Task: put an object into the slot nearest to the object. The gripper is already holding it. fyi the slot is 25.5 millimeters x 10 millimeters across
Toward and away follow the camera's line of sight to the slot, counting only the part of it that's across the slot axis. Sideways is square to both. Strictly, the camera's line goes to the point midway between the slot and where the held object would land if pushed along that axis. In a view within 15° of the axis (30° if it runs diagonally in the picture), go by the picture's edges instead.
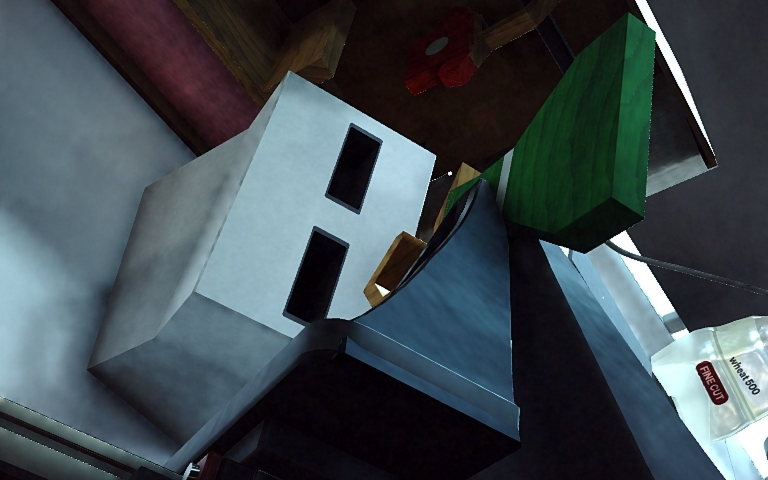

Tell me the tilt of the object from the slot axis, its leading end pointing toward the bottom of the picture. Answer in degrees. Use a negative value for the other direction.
-1.0

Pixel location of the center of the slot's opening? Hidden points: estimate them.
(317, 278)

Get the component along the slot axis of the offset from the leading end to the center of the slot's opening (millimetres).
17.1

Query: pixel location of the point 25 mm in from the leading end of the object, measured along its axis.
(432, 255)

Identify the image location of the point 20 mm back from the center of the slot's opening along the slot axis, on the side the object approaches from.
(353, 245)

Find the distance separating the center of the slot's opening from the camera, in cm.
22.0 cm

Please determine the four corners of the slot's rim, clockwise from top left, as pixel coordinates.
(314, 230), (346, 247), (320, 328), (285, 311)

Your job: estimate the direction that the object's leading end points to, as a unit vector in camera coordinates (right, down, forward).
[-0.51, 0.42, 0.75]

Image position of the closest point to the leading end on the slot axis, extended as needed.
(347, 250)

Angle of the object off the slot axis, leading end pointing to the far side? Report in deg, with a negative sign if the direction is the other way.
-1.4

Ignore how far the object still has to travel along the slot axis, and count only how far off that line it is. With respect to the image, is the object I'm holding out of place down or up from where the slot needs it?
down

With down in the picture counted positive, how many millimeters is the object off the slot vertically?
12.8 mm

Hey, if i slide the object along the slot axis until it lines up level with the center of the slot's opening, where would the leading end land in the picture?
(343, 322)

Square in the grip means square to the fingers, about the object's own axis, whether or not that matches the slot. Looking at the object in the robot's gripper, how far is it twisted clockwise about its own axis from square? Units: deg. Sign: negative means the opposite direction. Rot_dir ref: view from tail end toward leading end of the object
-0.6

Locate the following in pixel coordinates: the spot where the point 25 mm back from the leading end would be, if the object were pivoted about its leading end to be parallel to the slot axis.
(429, 255)

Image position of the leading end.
(374, 297)
